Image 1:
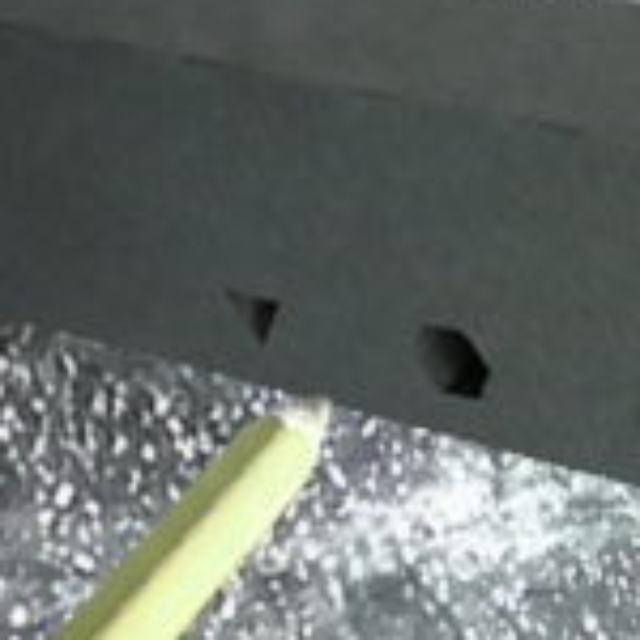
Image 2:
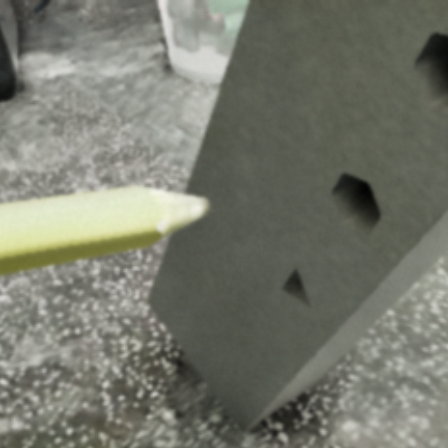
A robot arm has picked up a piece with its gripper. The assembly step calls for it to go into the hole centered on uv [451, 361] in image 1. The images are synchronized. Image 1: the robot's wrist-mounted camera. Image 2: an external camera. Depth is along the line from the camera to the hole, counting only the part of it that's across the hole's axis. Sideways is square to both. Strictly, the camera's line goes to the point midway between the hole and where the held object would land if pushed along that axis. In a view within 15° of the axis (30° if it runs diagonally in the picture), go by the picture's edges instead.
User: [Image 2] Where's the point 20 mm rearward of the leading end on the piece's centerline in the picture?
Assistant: (85, 225)

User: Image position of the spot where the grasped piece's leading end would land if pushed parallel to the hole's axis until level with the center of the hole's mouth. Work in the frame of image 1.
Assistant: (442, 285)

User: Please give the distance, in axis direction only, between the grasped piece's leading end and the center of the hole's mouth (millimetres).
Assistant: 22.3

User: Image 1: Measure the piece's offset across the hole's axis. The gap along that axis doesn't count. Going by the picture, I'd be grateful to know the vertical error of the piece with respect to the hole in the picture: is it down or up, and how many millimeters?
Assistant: Up, 6.6 mm

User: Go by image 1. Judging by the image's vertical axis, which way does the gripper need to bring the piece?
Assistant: Down

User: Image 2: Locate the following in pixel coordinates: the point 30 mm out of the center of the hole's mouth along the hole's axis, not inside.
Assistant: (206, 287)

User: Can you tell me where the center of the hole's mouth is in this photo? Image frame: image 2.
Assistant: (355, 204)

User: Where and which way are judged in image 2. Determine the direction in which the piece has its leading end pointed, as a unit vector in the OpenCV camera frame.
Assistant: [0.77, -0.27, 0.58]

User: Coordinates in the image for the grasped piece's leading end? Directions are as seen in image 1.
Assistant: (321, 400)

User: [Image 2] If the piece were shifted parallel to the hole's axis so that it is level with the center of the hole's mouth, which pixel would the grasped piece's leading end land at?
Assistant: (317, 150)

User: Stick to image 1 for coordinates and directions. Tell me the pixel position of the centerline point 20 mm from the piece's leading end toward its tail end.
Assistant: (235, 499)

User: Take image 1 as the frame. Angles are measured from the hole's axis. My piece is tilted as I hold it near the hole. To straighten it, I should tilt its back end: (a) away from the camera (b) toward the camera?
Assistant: a

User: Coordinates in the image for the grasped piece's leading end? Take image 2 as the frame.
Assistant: (206, 205)

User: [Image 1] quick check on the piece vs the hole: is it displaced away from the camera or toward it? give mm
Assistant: toward the camera, 8.1 mm
